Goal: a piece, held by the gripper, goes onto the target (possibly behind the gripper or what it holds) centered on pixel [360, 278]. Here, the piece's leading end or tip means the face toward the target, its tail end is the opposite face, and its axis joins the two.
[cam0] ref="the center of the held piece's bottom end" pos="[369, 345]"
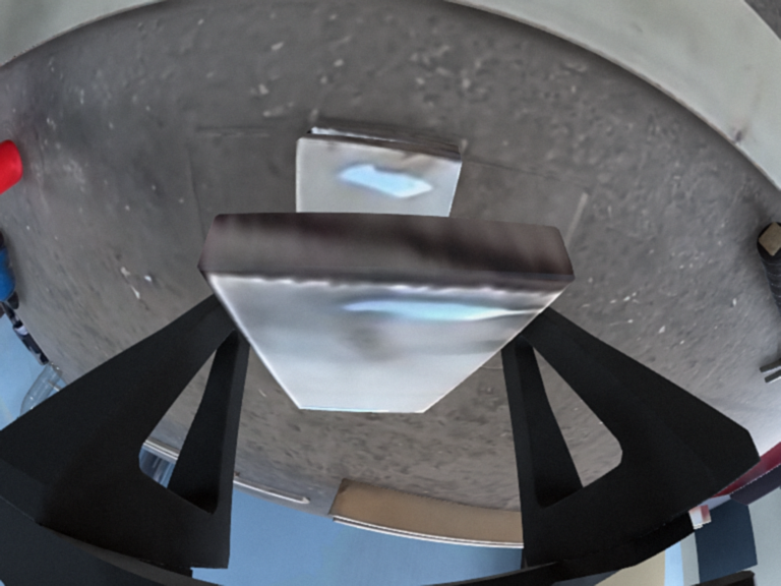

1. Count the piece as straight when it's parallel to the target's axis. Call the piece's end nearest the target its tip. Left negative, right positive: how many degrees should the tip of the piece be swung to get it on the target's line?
13.8°
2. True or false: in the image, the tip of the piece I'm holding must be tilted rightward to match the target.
True
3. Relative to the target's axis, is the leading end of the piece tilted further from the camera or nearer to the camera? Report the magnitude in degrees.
16.7° nearer
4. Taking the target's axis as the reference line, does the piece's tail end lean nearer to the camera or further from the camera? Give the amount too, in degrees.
16.7° further
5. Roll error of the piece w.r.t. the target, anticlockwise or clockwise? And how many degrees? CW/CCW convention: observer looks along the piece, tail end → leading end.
0.6° clockwise
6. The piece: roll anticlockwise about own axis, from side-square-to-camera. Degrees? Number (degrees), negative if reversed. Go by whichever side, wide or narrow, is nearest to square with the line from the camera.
-3.2
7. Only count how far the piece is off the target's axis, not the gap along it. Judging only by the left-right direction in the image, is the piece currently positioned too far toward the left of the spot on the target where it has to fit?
No
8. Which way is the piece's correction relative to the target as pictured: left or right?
Left
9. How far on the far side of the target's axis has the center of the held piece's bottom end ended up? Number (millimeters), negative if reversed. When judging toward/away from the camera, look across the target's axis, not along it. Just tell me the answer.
-18.8
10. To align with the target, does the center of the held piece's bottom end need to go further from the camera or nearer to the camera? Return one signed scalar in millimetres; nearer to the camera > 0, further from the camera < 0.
-18.8
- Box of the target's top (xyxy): [292, 135, 463, 370]
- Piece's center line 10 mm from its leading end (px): [369, 369]
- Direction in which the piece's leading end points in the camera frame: [-0.01, -0.87, 0.49]
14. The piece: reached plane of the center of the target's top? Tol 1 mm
No
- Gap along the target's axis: 59.1 mm
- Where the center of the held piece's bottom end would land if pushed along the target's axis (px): [391, 259]
